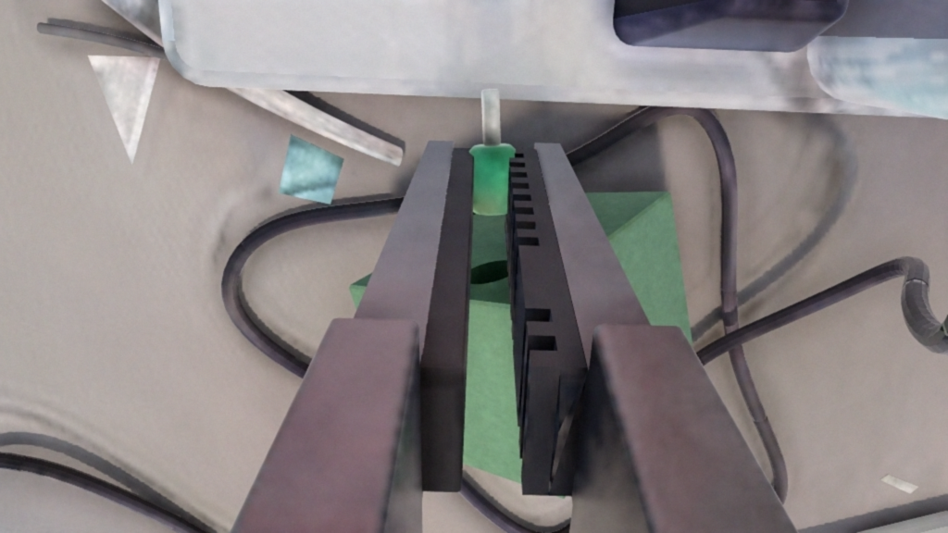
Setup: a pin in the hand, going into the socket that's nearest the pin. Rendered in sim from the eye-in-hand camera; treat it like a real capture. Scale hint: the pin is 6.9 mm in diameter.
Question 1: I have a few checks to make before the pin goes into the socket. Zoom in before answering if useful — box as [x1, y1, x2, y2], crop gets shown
[370, 60, 650, 340]
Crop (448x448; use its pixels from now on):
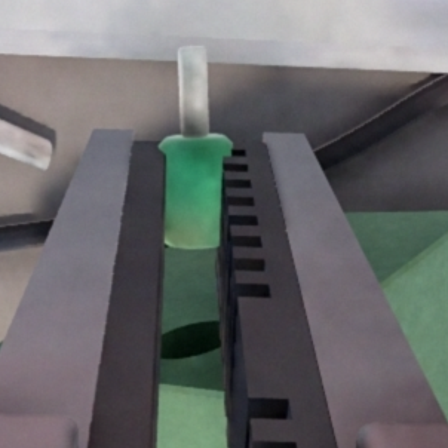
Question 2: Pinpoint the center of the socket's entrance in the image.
[192, 339]
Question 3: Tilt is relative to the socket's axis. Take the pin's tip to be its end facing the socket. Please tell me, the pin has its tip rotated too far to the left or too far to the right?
Too far to the left.
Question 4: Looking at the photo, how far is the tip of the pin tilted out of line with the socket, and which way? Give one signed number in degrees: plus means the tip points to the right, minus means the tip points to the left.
-11°
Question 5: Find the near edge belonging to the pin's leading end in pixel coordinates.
[201, 250]
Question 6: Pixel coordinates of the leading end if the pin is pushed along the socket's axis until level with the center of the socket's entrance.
[223, 345]
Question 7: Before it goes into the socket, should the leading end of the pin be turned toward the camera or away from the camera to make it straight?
away
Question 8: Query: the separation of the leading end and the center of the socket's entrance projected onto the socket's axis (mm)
10.0 mm
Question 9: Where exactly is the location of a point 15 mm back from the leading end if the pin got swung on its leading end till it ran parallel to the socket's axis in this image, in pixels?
[157, 72]
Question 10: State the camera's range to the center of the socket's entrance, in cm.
10.1 cm
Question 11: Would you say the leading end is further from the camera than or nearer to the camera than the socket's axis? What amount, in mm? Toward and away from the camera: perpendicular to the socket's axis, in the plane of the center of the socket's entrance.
nearer, 3.3 mm
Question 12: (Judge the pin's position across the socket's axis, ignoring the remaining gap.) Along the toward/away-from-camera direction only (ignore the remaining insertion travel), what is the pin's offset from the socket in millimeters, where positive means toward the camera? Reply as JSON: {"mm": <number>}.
{"mm": 3.3}
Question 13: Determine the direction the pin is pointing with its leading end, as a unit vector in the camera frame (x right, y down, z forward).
[0.04, 0.96, 0.29]
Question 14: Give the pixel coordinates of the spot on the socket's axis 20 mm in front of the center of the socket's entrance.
[141, 132]
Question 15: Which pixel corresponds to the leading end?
[198, 241]
